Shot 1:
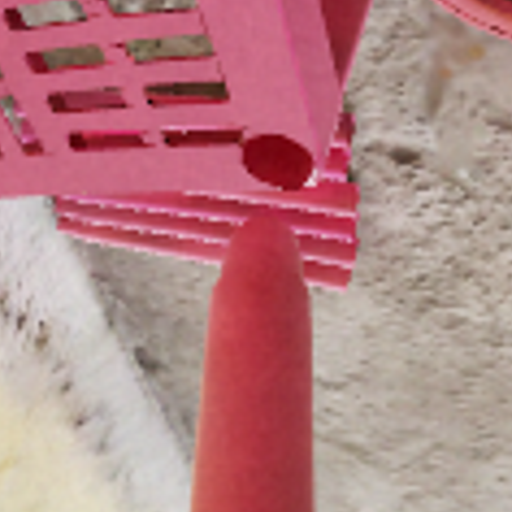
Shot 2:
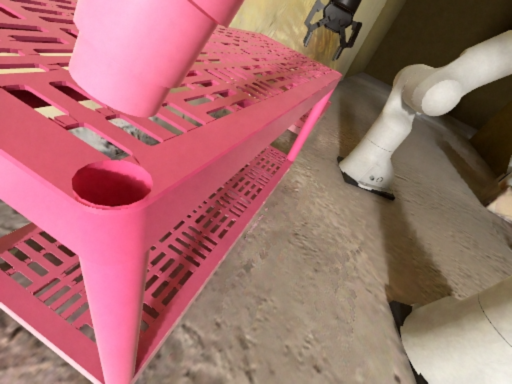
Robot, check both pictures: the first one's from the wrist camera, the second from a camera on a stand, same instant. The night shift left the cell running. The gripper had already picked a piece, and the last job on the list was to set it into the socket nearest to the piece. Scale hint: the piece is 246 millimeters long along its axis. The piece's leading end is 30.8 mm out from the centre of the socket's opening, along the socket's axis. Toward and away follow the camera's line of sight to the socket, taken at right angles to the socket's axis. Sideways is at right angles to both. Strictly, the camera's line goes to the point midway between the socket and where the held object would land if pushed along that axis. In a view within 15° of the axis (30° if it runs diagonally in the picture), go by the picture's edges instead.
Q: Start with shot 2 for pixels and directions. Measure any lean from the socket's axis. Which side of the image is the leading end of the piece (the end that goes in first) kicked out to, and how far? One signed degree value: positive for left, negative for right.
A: 19°
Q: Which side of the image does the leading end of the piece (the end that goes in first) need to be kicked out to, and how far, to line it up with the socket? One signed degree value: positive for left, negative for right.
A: -19°
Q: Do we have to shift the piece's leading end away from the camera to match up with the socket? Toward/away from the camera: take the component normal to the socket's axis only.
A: Yes
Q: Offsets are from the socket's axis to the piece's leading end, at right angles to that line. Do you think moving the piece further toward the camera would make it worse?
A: Yes
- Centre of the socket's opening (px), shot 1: (277, 160)
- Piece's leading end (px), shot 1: (263, 245)
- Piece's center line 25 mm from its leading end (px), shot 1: (260, 303)
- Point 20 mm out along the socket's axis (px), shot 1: (260, 211)
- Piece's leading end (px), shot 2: (118, 89)
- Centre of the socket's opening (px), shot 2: (115, 181)
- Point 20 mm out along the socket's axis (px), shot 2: (113, 124)
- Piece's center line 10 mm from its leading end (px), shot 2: (136, 48)
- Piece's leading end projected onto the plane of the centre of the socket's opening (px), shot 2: (119, 189)
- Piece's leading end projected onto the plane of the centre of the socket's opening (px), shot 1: (289, 164)
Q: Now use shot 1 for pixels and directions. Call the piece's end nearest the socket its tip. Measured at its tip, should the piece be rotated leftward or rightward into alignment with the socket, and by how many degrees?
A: Rightward, 8°
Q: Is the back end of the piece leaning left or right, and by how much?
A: Right, 8°
